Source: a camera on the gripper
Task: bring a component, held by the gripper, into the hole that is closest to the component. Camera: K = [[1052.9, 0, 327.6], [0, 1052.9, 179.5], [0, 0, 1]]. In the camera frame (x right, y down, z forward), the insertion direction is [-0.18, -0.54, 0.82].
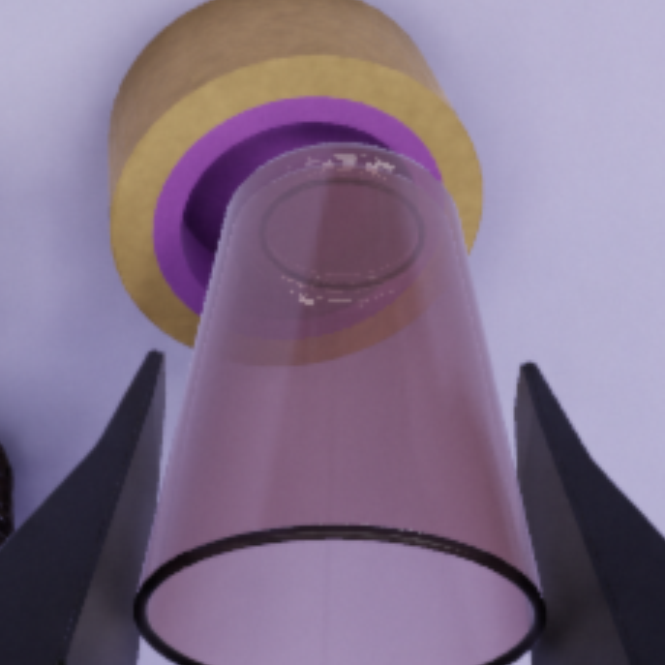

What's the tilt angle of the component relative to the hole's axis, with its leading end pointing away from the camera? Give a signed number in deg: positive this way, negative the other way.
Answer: -9
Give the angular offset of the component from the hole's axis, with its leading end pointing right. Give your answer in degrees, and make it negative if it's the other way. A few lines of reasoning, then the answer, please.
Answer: Leading end at (342, 217)
50 mm back along its center line: (340, 402)
If it were straight, that would be at (391, 364)
The difference has a component of 60.2 px left
At about 5.1 px/mm, that's 60.2 / 5.1 = 11.8 mm
Its back end leans asin(11.8 / 50) = 14° that way, so its leading end points right
So: 14
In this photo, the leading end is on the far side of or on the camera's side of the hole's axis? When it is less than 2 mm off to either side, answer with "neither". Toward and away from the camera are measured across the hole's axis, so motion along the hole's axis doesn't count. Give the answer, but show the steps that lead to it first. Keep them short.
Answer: Leading end at (342, 217), hole at (302, 227)
Gap along the axis ≈ 7.3 mm
Pushed straight in, it lands at (336, 200)
Its miss has a component of 15.8 px towards the camera
Scale that way ≈ 3.38 px/mm
Offset = 15.8 / 3.38 = 4.7 mm
So: camera's side
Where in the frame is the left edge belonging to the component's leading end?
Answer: (237, 230)
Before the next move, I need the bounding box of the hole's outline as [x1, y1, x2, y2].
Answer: [180, 122, 419, 319]
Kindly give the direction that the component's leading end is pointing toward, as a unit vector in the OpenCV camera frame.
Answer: [0.02, -0.71, 0.70]
